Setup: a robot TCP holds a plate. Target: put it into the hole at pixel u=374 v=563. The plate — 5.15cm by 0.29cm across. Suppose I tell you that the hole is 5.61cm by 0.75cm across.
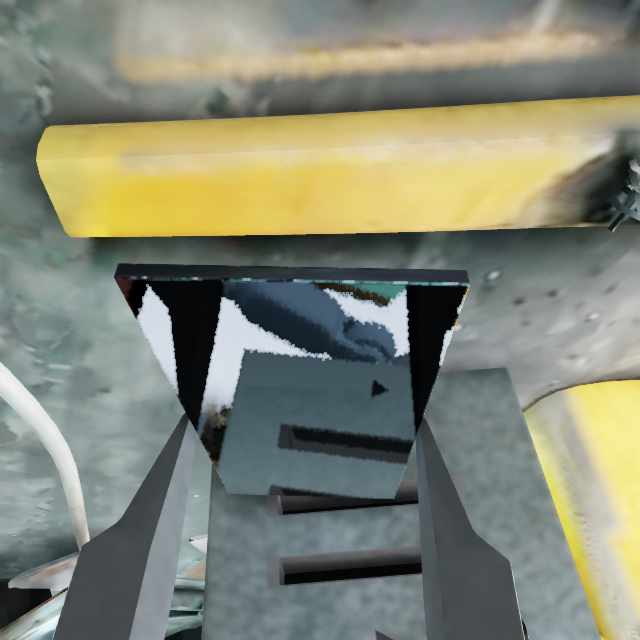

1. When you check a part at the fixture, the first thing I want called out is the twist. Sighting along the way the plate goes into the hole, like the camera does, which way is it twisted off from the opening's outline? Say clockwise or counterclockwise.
clockwise
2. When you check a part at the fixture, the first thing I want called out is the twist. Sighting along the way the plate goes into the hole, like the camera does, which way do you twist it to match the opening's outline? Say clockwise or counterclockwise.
counterclockwise
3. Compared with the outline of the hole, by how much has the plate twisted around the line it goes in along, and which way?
Clockwise, 6.2°.
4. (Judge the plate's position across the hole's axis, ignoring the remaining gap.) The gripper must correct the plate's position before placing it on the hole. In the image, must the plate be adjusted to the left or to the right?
To the right
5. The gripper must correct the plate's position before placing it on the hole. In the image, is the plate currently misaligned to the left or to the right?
To the left
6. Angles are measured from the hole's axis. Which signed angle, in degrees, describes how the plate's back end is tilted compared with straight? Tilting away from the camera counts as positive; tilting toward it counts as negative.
-5.9°
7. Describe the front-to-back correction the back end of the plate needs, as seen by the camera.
Leaning away from the camera
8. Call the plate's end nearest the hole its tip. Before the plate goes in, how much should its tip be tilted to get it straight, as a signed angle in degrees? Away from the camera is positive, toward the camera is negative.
-5.9°
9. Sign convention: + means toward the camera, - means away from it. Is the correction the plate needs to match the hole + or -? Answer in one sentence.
The correction is +.
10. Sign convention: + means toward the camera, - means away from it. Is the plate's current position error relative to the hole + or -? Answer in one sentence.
The error is -.
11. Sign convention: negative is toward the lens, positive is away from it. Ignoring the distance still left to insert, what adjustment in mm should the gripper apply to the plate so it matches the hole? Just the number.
-19.7
